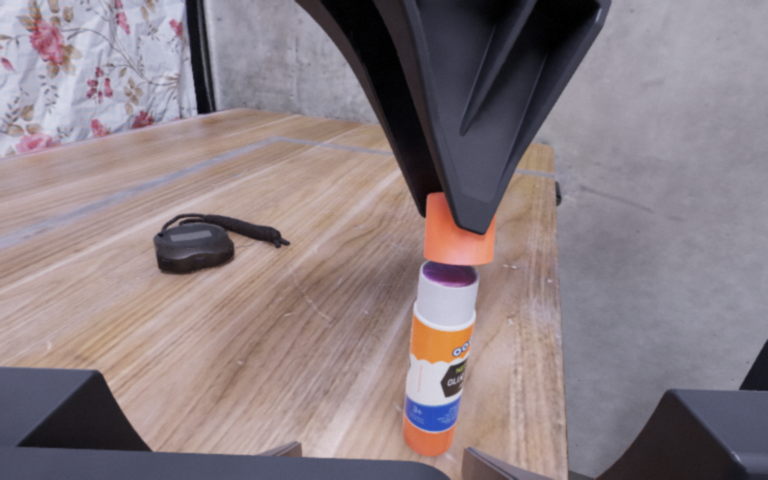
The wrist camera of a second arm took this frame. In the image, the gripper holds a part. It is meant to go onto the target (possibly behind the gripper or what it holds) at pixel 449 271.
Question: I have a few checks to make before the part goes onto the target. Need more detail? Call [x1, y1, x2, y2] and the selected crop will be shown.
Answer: [390, 230, 530, 370]
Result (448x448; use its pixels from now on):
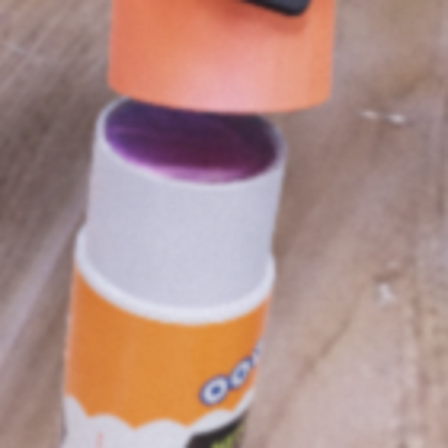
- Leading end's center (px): (217, 87)
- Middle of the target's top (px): (191, 134)
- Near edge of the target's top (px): (183, 184)
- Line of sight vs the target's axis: 60°
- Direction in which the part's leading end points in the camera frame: [-0.02, 0.98, 0.18]
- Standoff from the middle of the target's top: 9 mm
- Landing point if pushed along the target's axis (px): (208, 149)
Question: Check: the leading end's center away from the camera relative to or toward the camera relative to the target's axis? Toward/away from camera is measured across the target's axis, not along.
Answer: Toward
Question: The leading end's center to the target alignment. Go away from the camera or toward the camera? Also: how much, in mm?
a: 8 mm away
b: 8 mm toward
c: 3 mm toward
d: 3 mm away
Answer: d
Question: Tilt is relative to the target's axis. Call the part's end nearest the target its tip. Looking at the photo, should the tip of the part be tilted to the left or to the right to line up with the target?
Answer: To the left.
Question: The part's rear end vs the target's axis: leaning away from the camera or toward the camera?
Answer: Away
